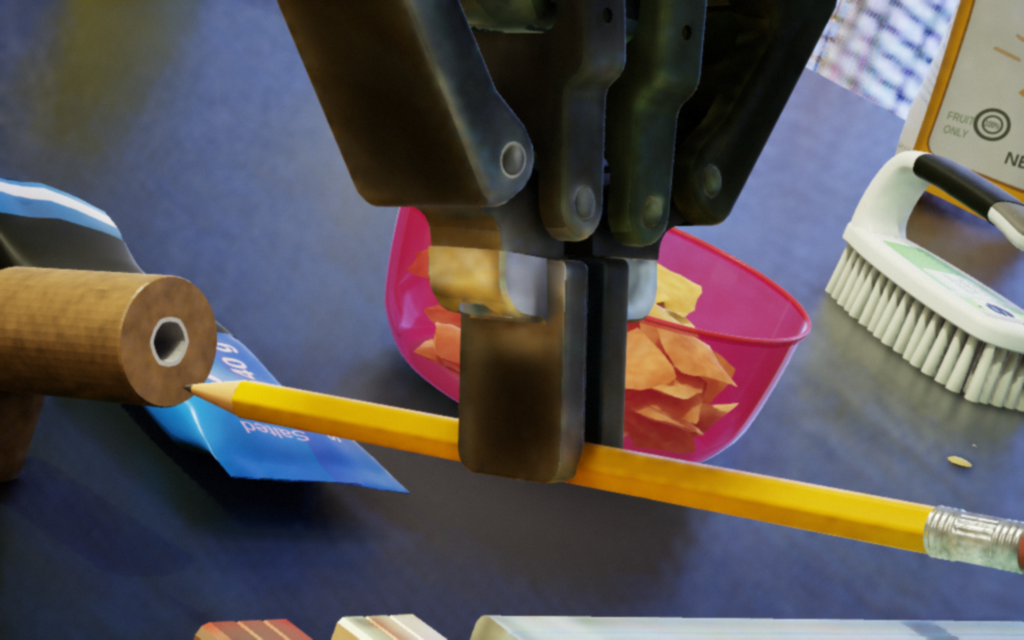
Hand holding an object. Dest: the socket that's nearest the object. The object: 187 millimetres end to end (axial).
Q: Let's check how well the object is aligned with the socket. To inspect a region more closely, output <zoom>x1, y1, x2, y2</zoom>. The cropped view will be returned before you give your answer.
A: <zoom>80, 290, 310, 520</zoom>
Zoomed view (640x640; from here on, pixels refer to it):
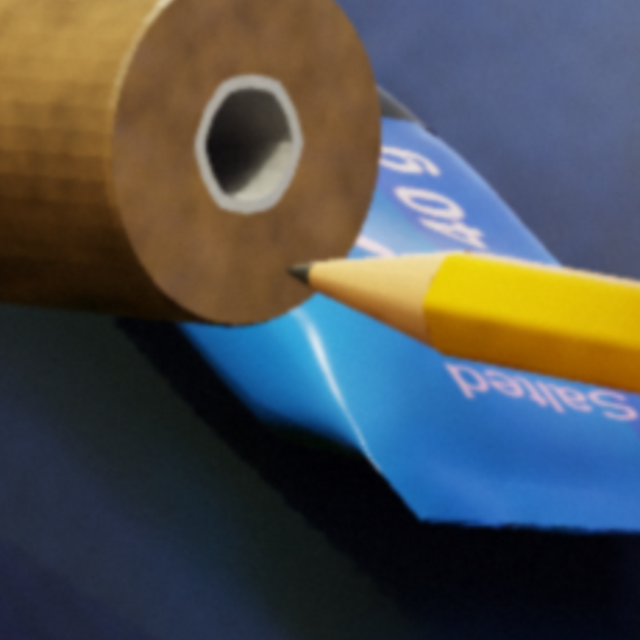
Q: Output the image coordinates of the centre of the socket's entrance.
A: [249, 143]
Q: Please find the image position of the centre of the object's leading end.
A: [288, 270]
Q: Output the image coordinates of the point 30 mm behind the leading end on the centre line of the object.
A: [602, 330]
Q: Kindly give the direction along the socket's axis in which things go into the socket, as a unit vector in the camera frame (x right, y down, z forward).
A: [-0.76, -0.05, 0.65]
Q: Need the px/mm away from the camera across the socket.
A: 10.8
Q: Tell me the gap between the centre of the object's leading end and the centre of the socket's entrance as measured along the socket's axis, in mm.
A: 9 mm
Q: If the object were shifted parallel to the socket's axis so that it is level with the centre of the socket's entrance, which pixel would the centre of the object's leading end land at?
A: [199, 262]
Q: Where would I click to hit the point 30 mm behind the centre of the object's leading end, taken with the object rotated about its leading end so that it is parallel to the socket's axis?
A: [603, 301]
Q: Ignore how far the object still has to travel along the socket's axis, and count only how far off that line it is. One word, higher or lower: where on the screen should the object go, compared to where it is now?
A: higher
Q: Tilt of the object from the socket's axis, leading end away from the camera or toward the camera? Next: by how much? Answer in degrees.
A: 0°
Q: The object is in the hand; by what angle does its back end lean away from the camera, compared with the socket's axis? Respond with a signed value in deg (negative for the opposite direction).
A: 0
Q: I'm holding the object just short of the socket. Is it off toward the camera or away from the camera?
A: It's off toward the camera.
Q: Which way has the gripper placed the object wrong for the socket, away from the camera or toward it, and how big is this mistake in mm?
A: Toward the camera, 4 mm.
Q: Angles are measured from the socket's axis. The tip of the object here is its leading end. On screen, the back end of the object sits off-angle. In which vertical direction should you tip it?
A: Up
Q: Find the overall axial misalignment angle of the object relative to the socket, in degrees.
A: 4°
